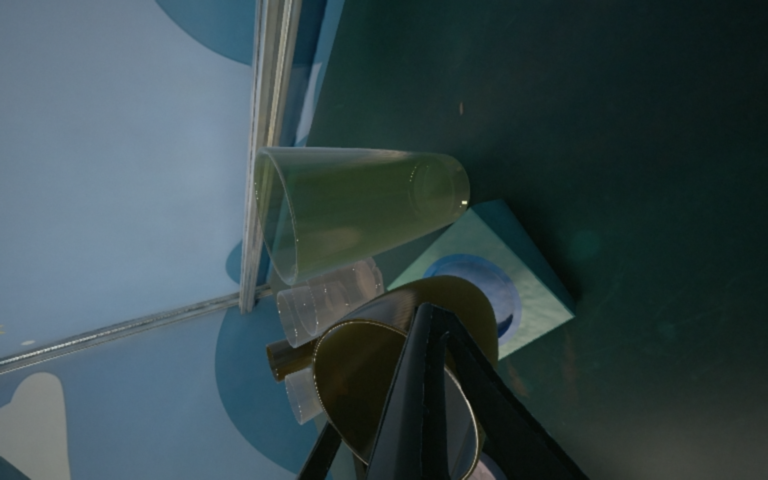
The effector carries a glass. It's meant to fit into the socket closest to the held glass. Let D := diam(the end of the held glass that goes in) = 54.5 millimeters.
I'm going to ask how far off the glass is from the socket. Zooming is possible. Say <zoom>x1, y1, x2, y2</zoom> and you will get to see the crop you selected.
<zoom>340, 170, 640, 470</zoom>
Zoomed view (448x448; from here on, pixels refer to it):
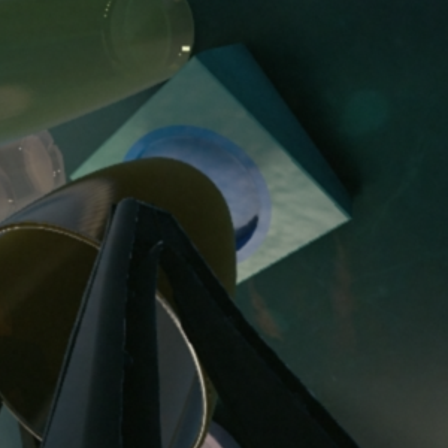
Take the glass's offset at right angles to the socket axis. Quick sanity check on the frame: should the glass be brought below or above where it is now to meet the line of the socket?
Below
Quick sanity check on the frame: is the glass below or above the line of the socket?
Above
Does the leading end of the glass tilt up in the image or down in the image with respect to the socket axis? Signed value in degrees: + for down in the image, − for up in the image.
-1
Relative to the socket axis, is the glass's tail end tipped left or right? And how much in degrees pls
0°
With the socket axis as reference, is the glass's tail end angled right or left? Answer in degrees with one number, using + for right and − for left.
0
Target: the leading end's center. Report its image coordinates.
(169, 213)
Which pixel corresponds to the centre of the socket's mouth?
(188, 199)
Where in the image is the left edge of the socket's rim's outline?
(127, 184)
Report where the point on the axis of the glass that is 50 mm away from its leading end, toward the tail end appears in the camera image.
(115, 286)
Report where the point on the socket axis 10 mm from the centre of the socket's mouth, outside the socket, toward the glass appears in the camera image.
(181, 208)
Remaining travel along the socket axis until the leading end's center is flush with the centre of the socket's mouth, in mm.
27.0 mm
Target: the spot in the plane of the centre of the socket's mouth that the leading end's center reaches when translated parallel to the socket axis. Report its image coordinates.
(189, 187)
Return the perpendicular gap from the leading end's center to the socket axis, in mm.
5.5 mm
